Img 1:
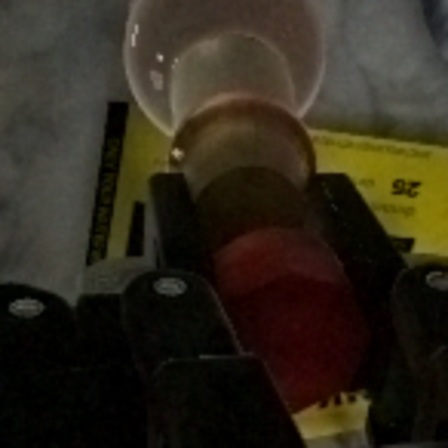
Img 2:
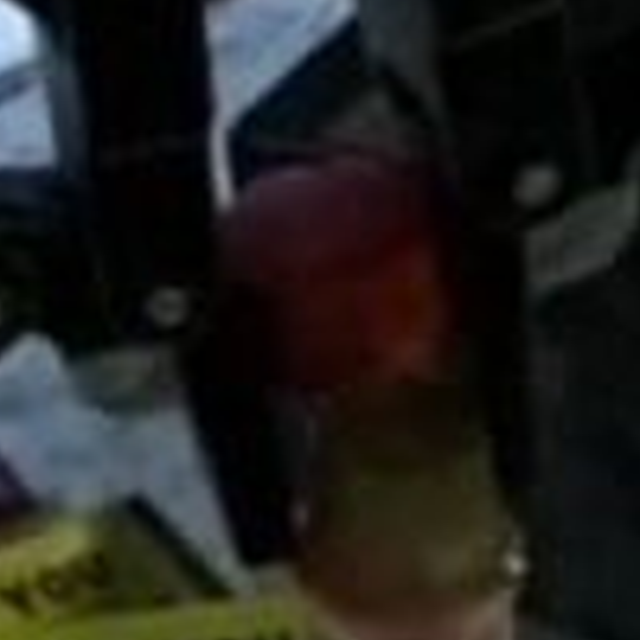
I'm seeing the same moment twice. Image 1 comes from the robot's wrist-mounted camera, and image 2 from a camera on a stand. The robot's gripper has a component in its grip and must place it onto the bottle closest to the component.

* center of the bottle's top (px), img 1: x=248, y=219
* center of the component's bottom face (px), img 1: x=270, y=296
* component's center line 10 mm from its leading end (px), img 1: x=283, y=331
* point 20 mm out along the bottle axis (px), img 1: x=257, y=285
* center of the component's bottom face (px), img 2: x=333, y=326
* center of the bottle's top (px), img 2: x=395, y=424
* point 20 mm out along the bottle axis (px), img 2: x=391, y=275
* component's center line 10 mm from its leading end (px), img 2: x=319, y=257
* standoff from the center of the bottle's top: 9 mm
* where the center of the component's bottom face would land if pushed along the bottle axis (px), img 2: x=337, y=389
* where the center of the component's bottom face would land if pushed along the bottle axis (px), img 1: x=266, y=267
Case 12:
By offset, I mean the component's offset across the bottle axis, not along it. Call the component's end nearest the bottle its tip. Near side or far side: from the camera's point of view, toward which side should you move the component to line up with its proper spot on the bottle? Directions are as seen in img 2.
Near side
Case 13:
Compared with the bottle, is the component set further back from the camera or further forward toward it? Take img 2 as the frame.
Further back
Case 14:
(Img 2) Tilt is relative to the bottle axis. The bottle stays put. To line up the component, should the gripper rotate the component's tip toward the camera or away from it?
Rotate the tip 4° toward the camera.
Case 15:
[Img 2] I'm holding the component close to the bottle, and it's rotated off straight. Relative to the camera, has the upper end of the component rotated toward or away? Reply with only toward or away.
toward
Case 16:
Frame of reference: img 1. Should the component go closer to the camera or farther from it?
Closer
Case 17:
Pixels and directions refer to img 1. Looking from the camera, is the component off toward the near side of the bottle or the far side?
Far side
